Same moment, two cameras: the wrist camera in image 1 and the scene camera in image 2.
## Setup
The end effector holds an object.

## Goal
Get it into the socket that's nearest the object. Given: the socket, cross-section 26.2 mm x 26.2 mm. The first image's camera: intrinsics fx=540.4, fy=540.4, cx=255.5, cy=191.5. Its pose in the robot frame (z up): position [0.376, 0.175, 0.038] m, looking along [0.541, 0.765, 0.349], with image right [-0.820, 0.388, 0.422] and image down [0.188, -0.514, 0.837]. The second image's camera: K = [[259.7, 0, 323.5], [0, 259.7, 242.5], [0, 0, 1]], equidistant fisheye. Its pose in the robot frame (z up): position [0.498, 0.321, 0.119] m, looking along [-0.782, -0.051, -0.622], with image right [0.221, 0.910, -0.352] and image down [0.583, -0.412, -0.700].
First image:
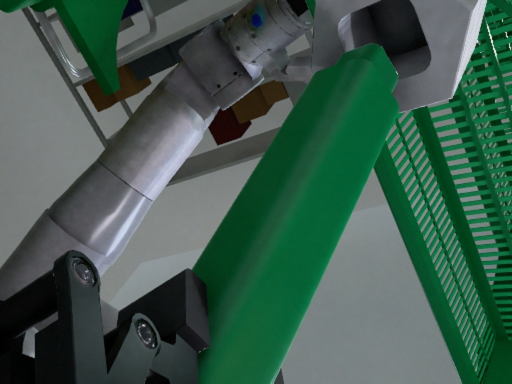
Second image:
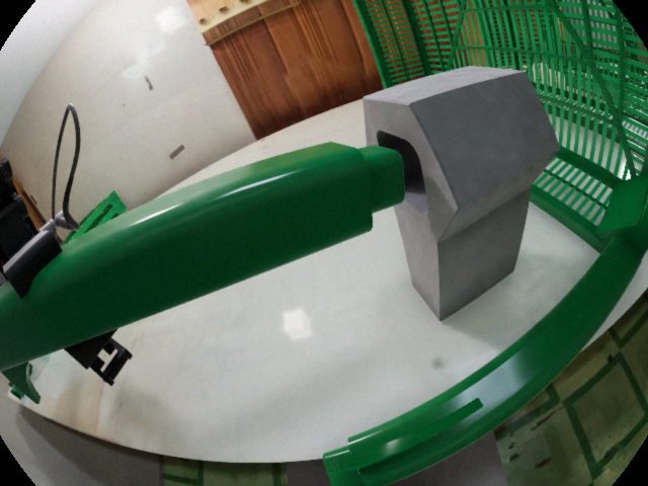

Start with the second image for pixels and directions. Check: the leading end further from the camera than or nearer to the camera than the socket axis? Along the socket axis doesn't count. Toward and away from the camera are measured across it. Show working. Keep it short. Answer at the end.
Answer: The second image: leading end at [388, 172], socket at [401, 171]
The first image: leading end at [369, 67], socket at [383, 44]
Let g be the gap along the axis, d the offset away from the second image's camera, and s the offset downward in the second image
s ≈ -1.3 mm
In the second image it looks 3.9 mm out along the axis: 0.92 g + 0.38 d = 3.9
In the first image it looks 8.1 mm out along the axis: 0.4 g - 0.92 d = 8.1
Solving: g = 6.7 mm, d = -5.9 mm
=> nearer
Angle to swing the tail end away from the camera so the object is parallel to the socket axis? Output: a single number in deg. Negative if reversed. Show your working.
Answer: If it were straight, the object would be seen about 70° from end-on
It's seen about 56° from end-on
Its tail end leans 70 - 56 = 14° nearer to the camera, so its leading end points further from the camera
=> 14
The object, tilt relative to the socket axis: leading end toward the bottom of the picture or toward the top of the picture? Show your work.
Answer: Leading end at [388, 172]
50 mm back along its center line: [219, 228]
If it were straight, that would be at [237, 248]
The difference has a component of 23.7 px toward the top of the picture
At about 3.67 px/mm, that's 23.7 / 3.67 = 6.5 mm
Its tail end leans asin(6.5 / 50) = 7° that way, so its leading end points toward the bottom of the picture
=> down
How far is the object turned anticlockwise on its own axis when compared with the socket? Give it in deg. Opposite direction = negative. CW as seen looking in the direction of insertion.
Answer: 2
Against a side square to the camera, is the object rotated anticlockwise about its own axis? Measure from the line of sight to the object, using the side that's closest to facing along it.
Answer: no
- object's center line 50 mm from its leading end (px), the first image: [309, 177]
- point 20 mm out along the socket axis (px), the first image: [365, 66]
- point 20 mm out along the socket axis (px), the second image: [347, 196]
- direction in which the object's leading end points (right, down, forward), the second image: [0.90, -0.35, 0.26]
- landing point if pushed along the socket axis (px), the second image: [406, 164]
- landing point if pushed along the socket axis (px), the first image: [375, 60]
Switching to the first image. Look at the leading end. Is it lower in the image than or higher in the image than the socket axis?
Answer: lower
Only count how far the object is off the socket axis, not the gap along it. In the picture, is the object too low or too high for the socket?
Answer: It's too low in the picture.
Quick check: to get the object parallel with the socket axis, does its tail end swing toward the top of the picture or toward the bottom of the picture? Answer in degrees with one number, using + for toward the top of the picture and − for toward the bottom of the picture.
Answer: 16
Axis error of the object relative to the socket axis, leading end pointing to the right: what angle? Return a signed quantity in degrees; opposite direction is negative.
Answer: 1
